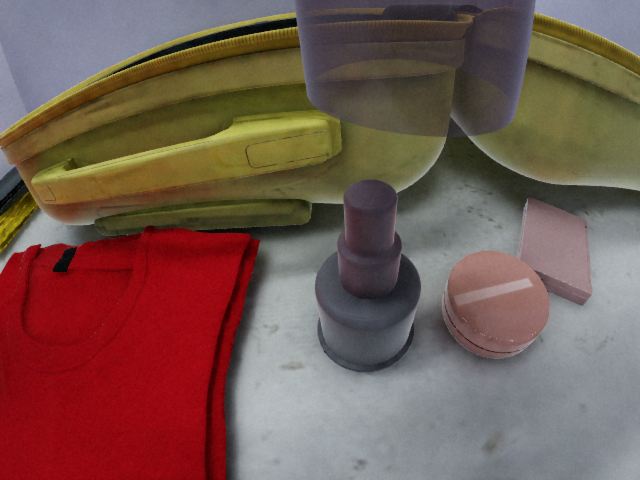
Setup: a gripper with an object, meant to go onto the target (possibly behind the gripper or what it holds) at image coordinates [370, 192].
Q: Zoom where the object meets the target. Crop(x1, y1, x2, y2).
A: crop(260, 0, 600, 340)
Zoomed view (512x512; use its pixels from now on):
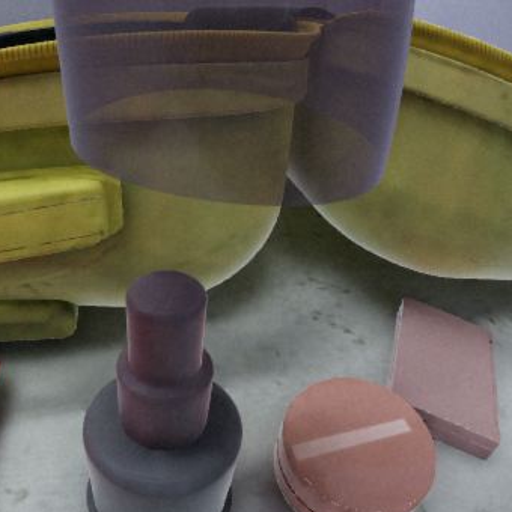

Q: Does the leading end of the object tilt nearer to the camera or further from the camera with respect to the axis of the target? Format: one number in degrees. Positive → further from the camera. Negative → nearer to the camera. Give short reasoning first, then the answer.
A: If it were straight, the object would be seen about 75° from end-on
It's seen about 70° from end-on
Its top leans 75 - 70 = 5° nearer to the camera, so its leading end points further from the camera
Answer: +5

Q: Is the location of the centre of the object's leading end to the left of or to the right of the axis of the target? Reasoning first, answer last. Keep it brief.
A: Leading end at [228, 129], target at [166, 289]
Gap along the axis ≈ 31.2 mm
Pushed straight on, it lands at [218, 287]
Its miss has a component of 52.1 px to the right
Scale that way ≈ 5.17 px/mm
Offset = 52.1 / 5.17 = 10.1 mm
Answer: right

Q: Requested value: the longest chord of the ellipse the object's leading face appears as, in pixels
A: 314 px

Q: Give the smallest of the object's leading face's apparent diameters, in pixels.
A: 112 px

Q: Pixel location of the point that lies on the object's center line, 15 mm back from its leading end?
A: [231, 38]

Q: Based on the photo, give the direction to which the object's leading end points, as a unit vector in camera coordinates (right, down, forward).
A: [0.10, 0.65, 0.75]

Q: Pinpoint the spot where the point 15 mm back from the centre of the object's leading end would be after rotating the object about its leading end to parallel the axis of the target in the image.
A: [229, 37]

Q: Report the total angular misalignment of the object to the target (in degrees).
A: 5 degrees
